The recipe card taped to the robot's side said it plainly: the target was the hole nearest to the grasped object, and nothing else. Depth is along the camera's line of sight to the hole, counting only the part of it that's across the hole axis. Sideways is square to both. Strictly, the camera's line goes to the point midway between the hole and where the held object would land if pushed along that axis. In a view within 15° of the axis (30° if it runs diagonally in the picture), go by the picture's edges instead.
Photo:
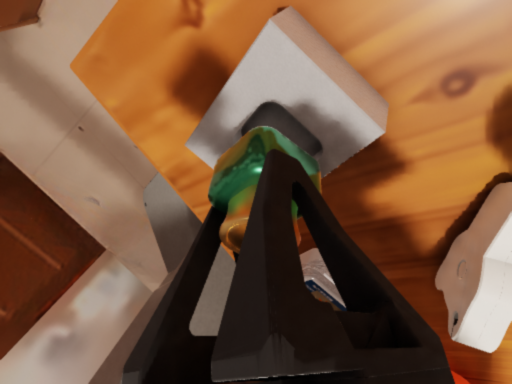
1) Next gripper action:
Swing the grasped object's rear end 18 deg to the left and 4 deg nearer to the camera, pivoting on its leading end. Roll it 6 deg anticlockwise, as seen from its rear end. Move the grasped object 1.1 mm to the left and 5.5 mm further from the camera. Then guide it straight in.
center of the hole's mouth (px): (275, 147)
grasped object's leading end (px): (266, 164)
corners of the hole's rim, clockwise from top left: (269, 93), (330, 150), (280, 190), (227, 144)
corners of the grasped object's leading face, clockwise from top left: (209, 164), (262, 116), (326, 165), (269, 200)
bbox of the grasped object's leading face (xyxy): [209, 116, 326, 200]
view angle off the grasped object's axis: 46 deg
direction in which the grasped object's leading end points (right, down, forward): [0.10, -0.78, 0.62]
